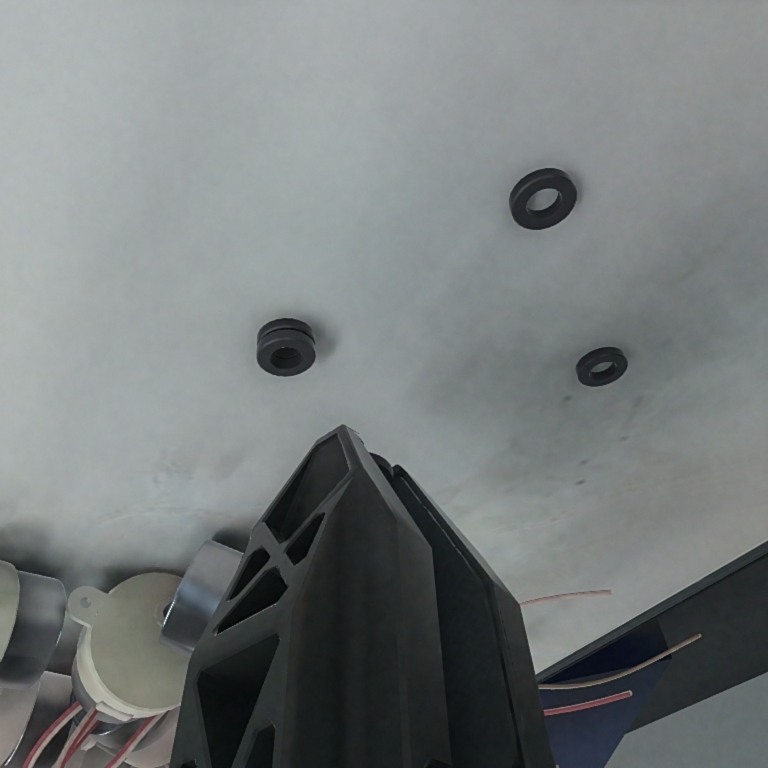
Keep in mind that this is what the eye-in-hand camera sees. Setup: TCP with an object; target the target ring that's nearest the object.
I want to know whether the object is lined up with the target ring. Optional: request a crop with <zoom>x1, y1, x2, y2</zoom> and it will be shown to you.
<zoom>230, 250, 500, 520</zoom>
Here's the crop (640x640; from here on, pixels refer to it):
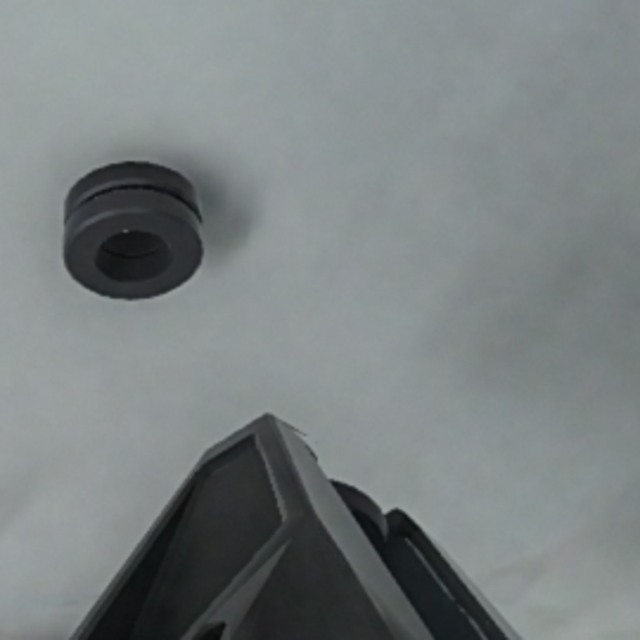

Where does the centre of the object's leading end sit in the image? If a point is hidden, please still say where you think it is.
(317, 521)

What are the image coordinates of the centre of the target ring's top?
(133, 257)

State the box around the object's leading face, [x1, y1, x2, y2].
[247, 475, 387, 565]

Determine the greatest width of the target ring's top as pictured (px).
141 px

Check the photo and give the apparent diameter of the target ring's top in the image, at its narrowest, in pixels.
92 px

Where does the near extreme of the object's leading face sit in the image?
(317, 474)

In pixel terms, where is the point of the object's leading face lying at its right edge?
(387, 524)

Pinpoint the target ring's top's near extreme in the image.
(126, 209)

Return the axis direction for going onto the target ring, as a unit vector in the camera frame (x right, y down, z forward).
[-0.13, -0.77, 0.63]

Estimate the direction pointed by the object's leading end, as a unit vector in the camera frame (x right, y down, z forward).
[0.06, -0.68, 0.73]

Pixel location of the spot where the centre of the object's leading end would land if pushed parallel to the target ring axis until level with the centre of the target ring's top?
(293, 341)

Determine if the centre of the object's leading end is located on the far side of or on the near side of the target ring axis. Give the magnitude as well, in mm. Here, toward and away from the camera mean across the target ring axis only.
far side, 11 mm

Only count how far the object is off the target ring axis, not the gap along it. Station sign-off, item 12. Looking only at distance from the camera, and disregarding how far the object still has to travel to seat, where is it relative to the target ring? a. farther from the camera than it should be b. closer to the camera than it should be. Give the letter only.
a

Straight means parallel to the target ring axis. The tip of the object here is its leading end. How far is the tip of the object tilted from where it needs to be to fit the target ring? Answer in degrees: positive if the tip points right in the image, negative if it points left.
+11°

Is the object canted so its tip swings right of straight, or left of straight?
Right

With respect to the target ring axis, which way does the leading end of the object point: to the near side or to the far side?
far side

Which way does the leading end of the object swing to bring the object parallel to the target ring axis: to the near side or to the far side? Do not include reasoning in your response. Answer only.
near side
